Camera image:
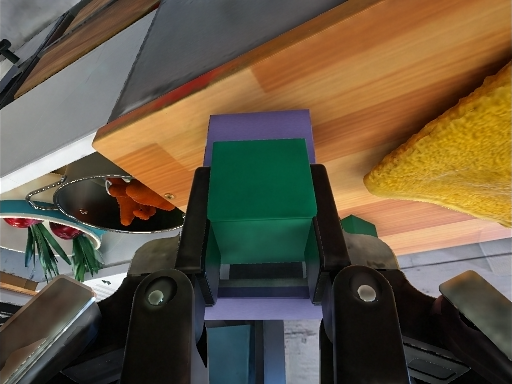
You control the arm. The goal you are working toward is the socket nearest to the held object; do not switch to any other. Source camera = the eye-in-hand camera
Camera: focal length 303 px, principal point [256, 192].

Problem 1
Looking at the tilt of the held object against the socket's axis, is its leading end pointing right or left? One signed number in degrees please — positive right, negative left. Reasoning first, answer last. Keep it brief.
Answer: Leading end at [262, 225]
20 mm back along its center line: [261, 193]
If it were straight, that would be at [257, 195]
The difference has a component of 3.8 px right
At about 3.23 px/mm, that's 3.8 / 3.23 = 1.2 mm
Its tail end leans asin(1.2 / 20) = 3° that way, so its leading end points left
So: -3

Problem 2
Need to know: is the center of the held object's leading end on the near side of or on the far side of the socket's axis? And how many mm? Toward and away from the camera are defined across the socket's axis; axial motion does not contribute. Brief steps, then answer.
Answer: Leading end at [262, 225], socket at [262, 238]
Gap along the axis ≈ 4.2 mm
Pushed straight in, it lands at [262, 230]
Its miss has a component of 7.8 px to the far side
Scale that way ≈ 2.43 px/mm
Offset = 7.8 / 2.43 = 3.2 mm
So: Far side, 3.2 mm

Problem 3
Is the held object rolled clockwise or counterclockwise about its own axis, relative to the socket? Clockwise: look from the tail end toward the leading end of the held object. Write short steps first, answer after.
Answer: Across its leading end, its midline runs from [222, 227] to [302, 224]
Matched to the socket, that would run from [222, 225] to [302, 225]
So it's rolled about 2° counterclockwise
So: Counterclockwise

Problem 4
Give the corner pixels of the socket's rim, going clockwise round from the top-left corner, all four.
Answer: [225, 205], [300, 203], [306, 278], [219, 279]

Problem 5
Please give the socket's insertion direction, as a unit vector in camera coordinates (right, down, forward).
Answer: [0.09, 0.56, 0.82]

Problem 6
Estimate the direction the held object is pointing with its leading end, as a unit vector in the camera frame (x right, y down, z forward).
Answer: [0.03, 0.58, 0.81]
